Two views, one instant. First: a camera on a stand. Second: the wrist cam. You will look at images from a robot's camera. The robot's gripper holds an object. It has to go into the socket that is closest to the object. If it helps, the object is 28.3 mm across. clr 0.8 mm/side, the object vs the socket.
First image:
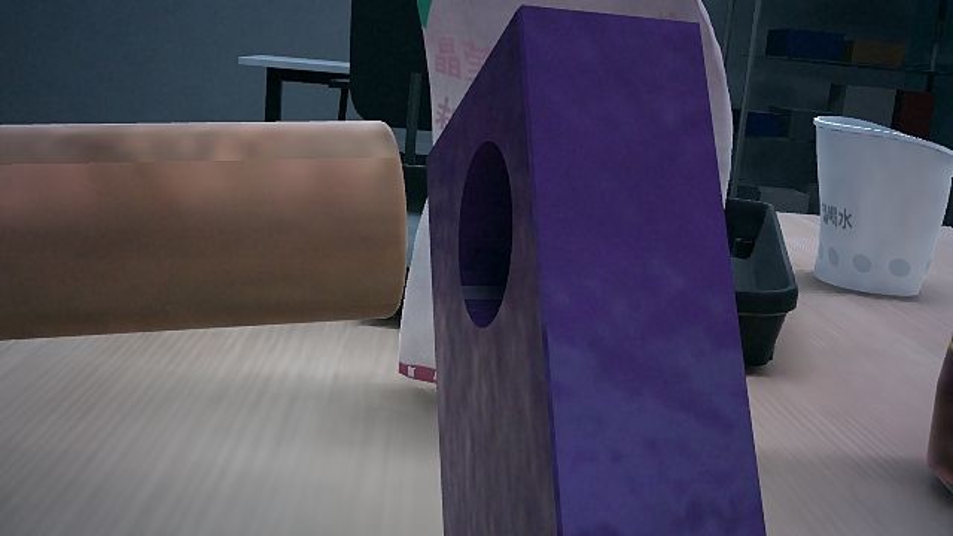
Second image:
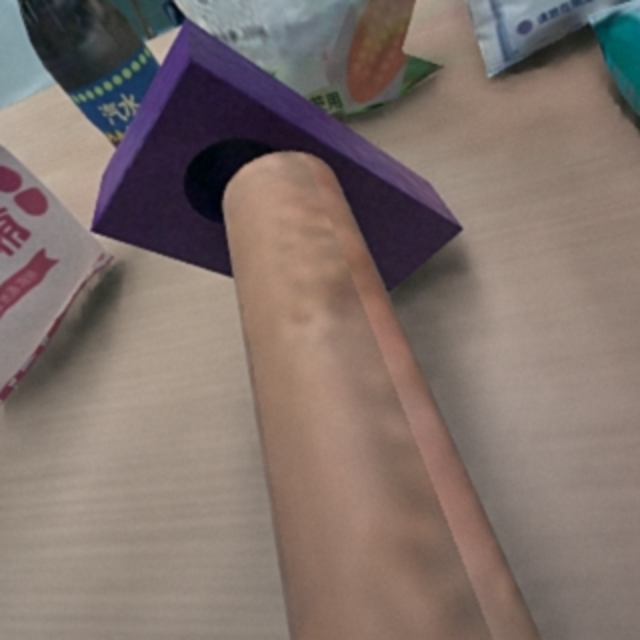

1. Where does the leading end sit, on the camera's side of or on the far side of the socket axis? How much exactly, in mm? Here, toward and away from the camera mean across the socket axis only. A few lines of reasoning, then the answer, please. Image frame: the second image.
The second image: leading end at [280, 197], socket at [238, 185]
The first image: leading end at [389, 219], socket at [483, 234]
Let g be the gap along the axis, d the offset away from the second image's camera, and s the offset to the right in the second image
s ≈ 10.1 mm
In the second image it looks 4.4 mm out along the axis: 0.59 g + 0.8 d - 0.06 s = 4.4
In the first image it looks 13.6 mm out along the axis: 0.96 g + 0.13 d - 0.26 s = 13.6
Solving: g = 17.8 mm, d = -6.9 mm
Final answer: Camera's side, 6.9 mm
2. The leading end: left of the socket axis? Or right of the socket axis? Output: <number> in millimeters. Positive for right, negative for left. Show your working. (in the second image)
Leading end at [280, 197], socket at [238, 185]
Gap along the axis ≈ 17.8 mm
Pushed straight in, it lands at [269, 157]
Its miss has a component of 36.4 px right
Scale that way ≈ 3.6 px/mm
Offset = 36.4 / 3.6 = 10.1 mm
Final answer: 10.1
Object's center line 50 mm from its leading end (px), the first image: [17, 232]
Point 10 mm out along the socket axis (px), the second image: [242, 207]
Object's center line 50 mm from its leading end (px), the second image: [339, 397]
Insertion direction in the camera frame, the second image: [-0.21, -0.68, 0.70]
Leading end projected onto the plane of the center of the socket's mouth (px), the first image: [507, 224]
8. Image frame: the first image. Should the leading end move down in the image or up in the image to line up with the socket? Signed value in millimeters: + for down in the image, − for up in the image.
1.7
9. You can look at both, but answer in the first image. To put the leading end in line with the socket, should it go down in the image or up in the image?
Down
